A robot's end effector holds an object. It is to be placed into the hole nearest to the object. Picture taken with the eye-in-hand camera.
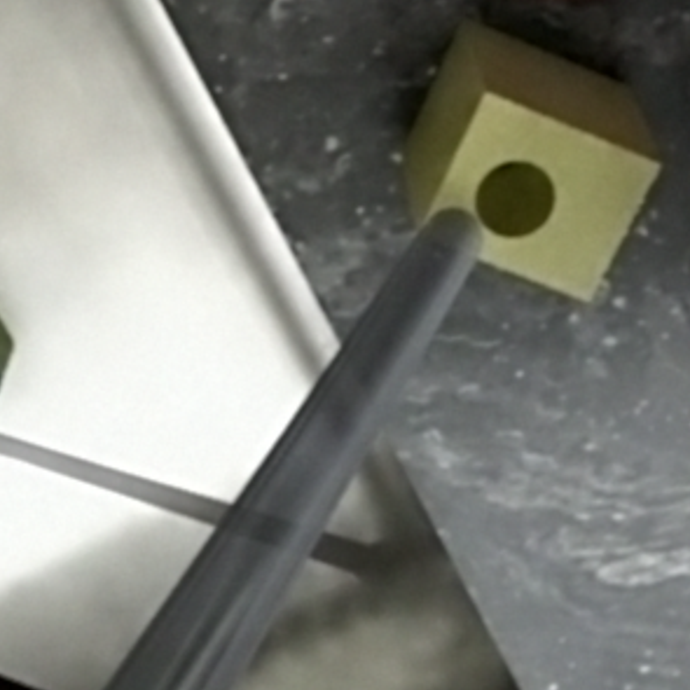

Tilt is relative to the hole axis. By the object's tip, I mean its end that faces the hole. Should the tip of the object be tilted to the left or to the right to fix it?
The tip should be tilted to the left.
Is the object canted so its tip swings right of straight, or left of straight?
Right
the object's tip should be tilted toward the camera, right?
yes
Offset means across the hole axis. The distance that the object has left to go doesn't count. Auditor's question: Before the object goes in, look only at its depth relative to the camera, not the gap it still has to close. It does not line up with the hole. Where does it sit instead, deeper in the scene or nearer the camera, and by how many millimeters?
Deeper in the scene, 2 mm
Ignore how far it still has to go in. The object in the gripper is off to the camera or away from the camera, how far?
Away from the camera, 2 mm.
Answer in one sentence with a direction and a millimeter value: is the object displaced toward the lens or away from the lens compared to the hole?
It is displaced 2 mm away from the lens.
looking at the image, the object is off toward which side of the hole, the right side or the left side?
the left side
